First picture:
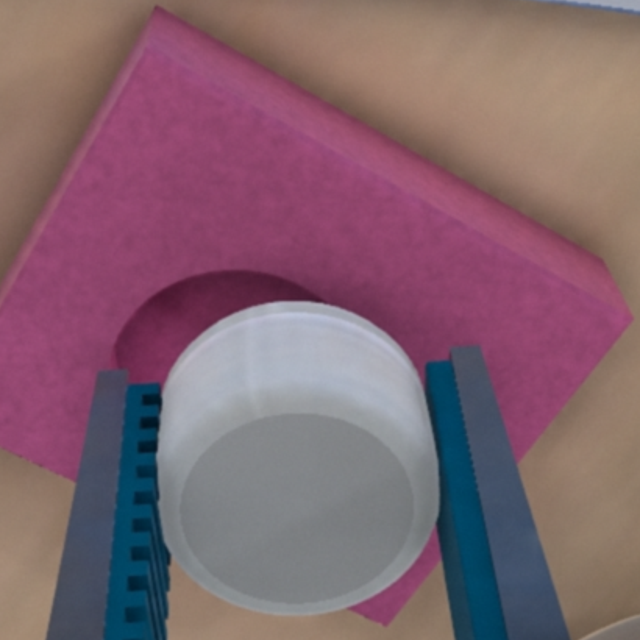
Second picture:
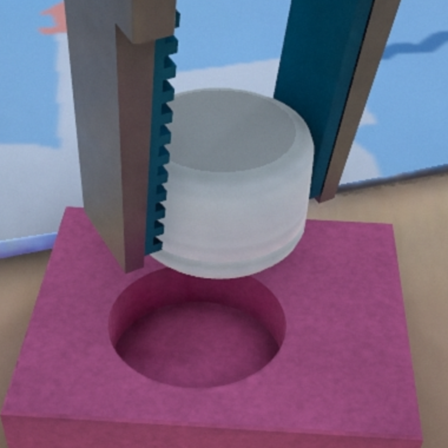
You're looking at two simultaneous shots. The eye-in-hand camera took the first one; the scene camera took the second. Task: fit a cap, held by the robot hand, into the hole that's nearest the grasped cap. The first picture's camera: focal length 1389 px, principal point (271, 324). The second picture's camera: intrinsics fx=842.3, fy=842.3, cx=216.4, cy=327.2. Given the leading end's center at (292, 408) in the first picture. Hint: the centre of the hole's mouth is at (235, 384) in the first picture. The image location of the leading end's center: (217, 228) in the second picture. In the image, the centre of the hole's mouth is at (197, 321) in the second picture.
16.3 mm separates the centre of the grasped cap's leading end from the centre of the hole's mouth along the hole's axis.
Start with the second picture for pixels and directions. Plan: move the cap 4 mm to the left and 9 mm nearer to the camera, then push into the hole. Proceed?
Yes. It's already straight, so go ahead.
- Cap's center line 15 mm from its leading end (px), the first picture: (295, 477)
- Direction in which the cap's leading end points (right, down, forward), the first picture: [-0.01, -0.48, 0.88]
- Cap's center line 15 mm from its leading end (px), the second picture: (219, 161)
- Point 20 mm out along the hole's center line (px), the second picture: (197, 241)
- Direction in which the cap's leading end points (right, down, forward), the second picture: [-0.02, 0.70, 0.71]
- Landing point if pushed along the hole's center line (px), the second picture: (216, 291)
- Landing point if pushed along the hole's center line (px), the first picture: (289, 345)
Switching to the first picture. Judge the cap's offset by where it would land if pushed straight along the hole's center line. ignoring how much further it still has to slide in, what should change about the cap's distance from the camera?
make it farther
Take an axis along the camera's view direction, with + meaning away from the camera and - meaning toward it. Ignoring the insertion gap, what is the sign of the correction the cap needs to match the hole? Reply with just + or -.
+
